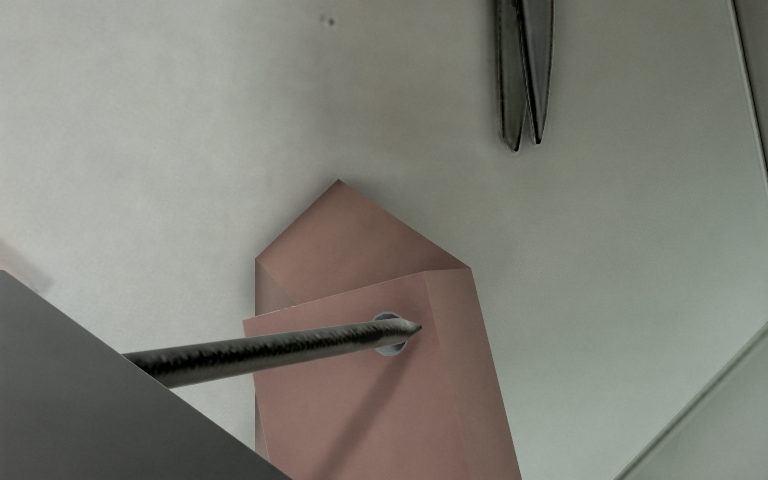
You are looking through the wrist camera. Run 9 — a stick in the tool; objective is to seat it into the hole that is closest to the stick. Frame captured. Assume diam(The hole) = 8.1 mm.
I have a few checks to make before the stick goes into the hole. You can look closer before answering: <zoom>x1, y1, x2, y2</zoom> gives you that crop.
<zoom>350, 250, 540, 440</zoom>
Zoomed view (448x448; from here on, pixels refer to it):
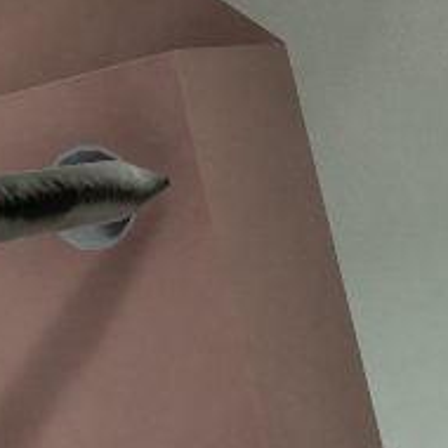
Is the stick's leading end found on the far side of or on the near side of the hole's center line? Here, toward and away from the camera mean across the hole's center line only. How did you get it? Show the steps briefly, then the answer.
Leading end at (164,182), hole at (90,197)
Gap along the axis ≈ 2.0 mm
Pushed straight in, it lands at (175,179)
Its miss has a component of 87.1 px to the near side
Scale that way ≈ 10.79 px/mm
Offset = 87.1 / 10.79 = 8.1 mm
Final answer: Near side
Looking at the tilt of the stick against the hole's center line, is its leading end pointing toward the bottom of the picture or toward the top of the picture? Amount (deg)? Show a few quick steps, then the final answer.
Leading end at (164,182)
20 mm back along its center line: (39,202)
If it were straight, that would be at (40,209)
The difference has a component of 6.4 px toward the top of the picture
At about 14.47 px/mm, that's 6.4 / 14.47 = 0.4 mm
Its rear end leans asin(0.4 / 20) = 1° that way, so its leading end points toward the bottom of the picture
Final answer: 1 degree down
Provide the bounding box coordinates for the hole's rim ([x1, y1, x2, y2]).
[48, 150, 133, 245]
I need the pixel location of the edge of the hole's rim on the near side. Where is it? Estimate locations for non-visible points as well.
(132,188)
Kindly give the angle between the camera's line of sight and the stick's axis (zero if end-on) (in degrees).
26
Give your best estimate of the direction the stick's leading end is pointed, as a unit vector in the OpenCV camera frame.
[0.48, 0.03, 0.88]
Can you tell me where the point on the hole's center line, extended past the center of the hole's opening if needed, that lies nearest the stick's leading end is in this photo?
(78,199)
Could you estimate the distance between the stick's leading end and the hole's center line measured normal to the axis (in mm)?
8.1
